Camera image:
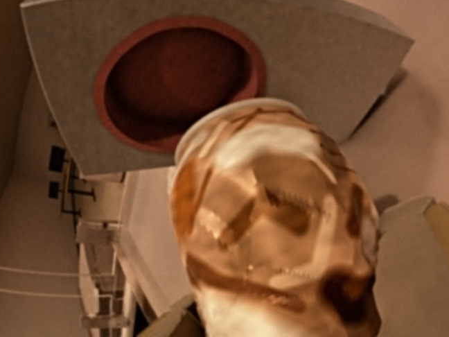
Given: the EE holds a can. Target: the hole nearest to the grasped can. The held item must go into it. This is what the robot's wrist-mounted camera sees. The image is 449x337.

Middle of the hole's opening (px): (182, 99)
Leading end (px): (243, 149)
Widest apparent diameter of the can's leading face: 137 px
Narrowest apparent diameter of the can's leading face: 79 px
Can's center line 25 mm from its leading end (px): (265, 205)
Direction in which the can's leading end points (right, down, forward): [-0.29, -0.75, 0.59]
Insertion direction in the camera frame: [-0.31, -0.76, 0.57]
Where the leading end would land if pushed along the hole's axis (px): (228, 108)
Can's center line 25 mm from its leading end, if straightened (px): (266, 205)

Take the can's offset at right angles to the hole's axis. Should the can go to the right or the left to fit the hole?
It should go to the left.

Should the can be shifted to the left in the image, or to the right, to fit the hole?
It should be shifted to the left.

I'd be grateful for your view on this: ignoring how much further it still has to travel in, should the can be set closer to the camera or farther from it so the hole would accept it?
closer

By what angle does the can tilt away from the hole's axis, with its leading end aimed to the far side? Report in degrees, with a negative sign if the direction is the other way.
1
